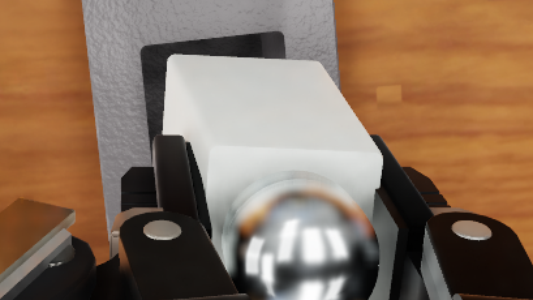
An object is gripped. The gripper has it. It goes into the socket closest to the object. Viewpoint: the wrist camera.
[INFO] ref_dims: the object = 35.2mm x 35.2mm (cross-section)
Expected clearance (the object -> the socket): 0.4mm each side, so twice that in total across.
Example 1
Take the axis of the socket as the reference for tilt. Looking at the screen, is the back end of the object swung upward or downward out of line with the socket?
downward
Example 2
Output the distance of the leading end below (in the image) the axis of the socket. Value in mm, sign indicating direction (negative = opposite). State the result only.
3
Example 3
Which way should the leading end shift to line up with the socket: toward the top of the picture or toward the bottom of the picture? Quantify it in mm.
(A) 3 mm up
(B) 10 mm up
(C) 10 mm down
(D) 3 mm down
A
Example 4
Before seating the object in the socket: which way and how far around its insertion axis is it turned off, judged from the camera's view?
clockwise 9.0°
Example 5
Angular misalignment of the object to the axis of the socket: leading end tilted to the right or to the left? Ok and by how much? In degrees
0.7 deg right
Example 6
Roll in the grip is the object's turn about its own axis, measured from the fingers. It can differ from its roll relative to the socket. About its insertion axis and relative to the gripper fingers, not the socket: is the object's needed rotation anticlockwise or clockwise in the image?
anticlockwise
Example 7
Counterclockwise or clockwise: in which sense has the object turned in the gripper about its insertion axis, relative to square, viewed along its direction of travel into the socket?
Clockwise
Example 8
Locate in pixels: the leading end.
(238, 131)
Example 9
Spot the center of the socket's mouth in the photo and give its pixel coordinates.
(218, 109)
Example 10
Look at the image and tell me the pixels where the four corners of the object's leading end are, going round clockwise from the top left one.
(167, 52), (322, 60), (306, 206), (157, 199)
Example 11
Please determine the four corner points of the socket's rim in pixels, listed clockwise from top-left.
(139, 46), (283, 30), (295, 172), (154, 188)
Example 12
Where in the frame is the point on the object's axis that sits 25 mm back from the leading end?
(255, 164)
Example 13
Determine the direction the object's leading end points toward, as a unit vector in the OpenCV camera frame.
[-0.01, -0.26, 0.97]
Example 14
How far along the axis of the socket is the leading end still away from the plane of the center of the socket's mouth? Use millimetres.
Unclear from nearly end-on: about 7 to 31 mm. A side view would help.
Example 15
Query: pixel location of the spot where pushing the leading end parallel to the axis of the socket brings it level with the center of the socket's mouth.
(227, 120)
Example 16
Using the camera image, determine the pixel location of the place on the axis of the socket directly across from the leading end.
(228, 119)
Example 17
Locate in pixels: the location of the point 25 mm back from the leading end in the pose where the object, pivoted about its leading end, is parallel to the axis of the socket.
(257, 149)
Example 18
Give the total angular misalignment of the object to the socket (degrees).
7.5
